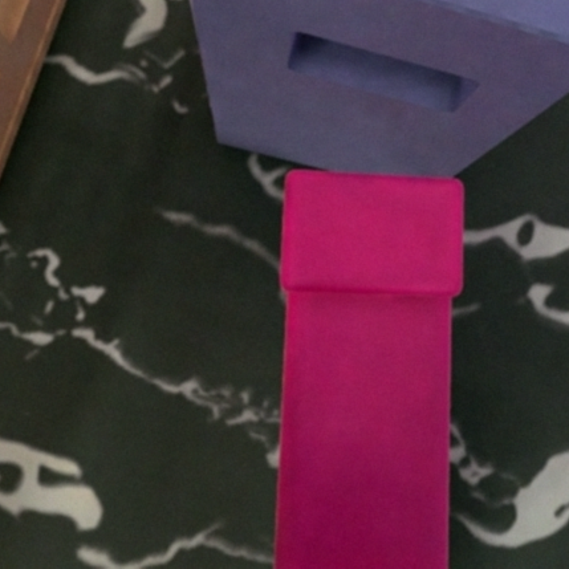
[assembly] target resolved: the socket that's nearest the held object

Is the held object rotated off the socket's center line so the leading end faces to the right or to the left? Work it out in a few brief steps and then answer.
Leading end at (371, 182)
50 mm back along its center line: (358, 558)
If it were straight, that would be at (286, 552)
The difference has a component of 71.5 px to the right
At about 7.7 px/mm, that's 71.5 / 7.7 = 9.3 mm
Its tail end leans asin(9.3 / 50) = 11° that way, so its leading end points to the left
=> left
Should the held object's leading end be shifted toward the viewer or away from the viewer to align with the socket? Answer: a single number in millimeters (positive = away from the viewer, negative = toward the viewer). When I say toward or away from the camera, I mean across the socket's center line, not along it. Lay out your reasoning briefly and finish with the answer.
Leading end at (371, 182), socket at (379, 75)
Gap along the axis ≈ 16.5 mm
Pushed straight in, it lands at (396, 73)
Its miss has a component of 5.7 px toward the viewer
Scale that way ≈ 2.2 px/mm
Offset = 5.7 / 2.2 = 2.6 mm
=> 2.6
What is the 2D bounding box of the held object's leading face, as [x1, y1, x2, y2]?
[285, 166, 465, 195]
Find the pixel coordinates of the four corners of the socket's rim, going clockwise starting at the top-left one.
(292, 29), (483, 82), (452, 114), (286, 69)
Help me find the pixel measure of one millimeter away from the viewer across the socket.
2.2
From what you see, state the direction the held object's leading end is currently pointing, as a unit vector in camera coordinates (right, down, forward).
[0.02, -0.98, 0.18]
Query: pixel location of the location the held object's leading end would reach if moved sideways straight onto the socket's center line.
(354, 181)
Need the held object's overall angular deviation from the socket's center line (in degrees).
11°
